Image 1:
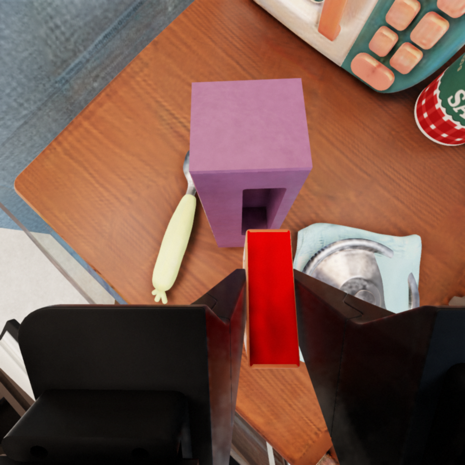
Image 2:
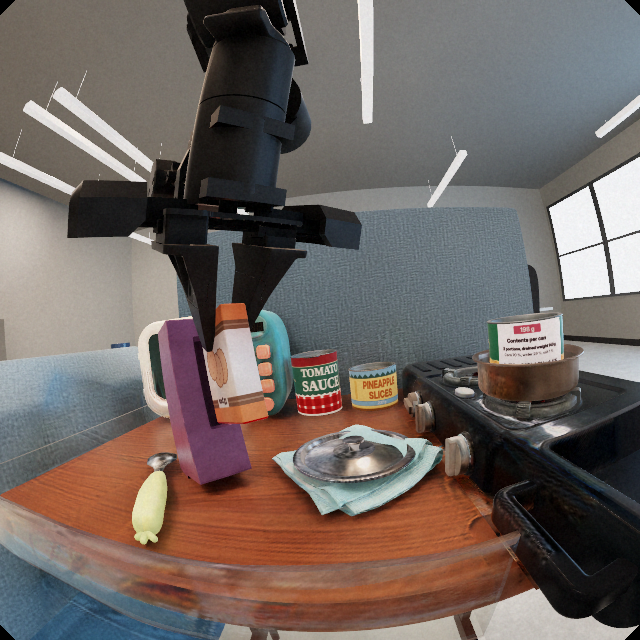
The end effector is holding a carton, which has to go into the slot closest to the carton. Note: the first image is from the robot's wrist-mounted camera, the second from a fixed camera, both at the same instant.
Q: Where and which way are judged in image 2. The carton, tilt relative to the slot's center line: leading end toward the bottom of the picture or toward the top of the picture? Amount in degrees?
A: 1° down
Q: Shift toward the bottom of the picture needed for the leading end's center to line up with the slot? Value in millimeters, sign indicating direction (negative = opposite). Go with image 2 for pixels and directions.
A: +4.5
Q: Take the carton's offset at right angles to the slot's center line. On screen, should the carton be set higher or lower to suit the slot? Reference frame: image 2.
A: lower
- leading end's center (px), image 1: (260, 248)
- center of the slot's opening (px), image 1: (258, 217)
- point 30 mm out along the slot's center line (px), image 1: (261, 270)
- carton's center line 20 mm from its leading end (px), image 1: (261, 287)
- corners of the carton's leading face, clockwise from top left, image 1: (246, 228), (291, 227), (268, 260), (242, 260)
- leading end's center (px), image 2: (218, 372)
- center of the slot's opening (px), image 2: (211, 381)
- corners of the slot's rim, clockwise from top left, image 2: (192, 336), (214, 334), (232, 424), (211, 429)
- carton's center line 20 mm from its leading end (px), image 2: (227, 368)
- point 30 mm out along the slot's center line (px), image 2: (225, 376)
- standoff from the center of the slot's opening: 19.1 mm
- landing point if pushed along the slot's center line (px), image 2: (210, 375)
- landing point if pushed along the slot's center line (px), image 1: (258, 214)
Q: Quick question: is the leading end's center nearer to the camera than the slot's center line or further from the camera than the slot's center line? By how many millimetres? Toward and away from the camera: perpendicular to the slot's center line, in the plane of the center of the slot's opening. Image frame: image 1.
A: 4.5 mm nearer
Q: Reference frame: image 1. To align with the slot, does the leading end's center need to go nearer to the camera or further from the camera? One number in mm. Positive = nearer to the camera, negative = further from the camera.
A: -4.5
